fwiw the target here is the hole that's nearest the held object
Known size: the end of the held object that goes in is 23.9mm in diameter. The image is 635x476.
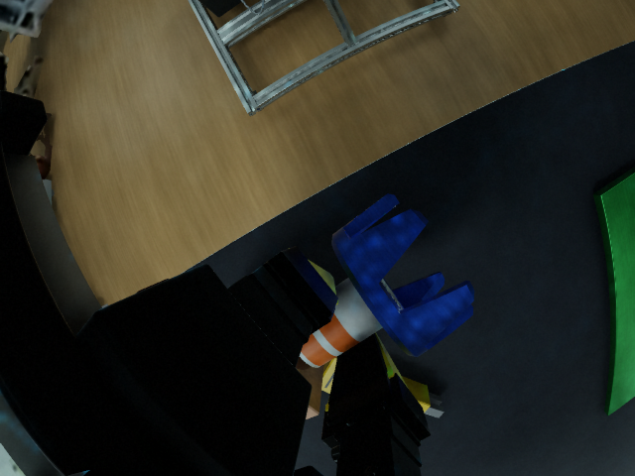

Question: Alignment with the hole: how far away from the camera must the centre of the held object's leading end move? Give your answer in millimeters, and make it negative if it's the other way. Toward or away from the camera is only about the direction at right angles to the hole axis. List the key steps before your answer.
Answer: Leading end at (303, 342), hole at (293, 339)
Gap along the axis ≈ 4.3 mm
Pushed straight in, it lands at (295, 347)
Its miss has a component of 1.4 px toward the camera
Scale that way ≈ 1.23 px/mm
Offset = 1.4 / 1.23 = 1.1 mm
Answer: 1.1
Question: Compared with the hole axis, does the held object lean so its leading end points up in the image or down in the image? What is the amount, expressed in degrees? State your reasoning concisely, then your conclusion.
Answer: Leading end at (303, 342)
50 mm back along its center line: (405, 273)
If it were straight, that would be at (407, 278)
The difference has a component of 4.6 px up in the image
At about 2.65 px/mm, that's 4.6 / 2.65 = 1.7 mm
Its rear end leans asin(1.7 / 50) = 2° that way, so its leading end points down in the image
Answer: Down, 2°
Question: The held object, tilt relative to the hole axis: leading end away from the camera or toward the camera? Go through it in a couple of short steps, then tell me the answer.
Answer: If it were straight, the held object would be seen about 60° from end-on
It's seen about 68° from end-on
Its rear end leans 68 - 60 = 8° away from the camera, so its leading end points toward the camera
Answer: Toward
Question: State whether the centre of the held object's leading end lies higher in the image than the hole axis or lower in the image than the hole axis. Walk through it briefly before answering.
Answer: Leading end at (303, 342), hole at (293, 339)
Gap along the axis ≈ 4.3 mm
Pushed straight in, it lands at (295, 347)
Its miss has a component of 7.9 px down in the image
Scale that way ≈ 2.34 px/mm
Offset = 7.9 / 2.34 = 3.4 mm
Answer: Lower
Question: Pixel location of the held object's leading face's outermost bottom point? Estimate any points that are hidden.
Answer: (319, 366)
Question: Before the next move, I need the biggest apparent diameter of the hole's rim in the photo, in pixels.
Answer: 65 px
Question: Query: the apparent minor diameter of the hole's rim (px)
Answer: 35 px
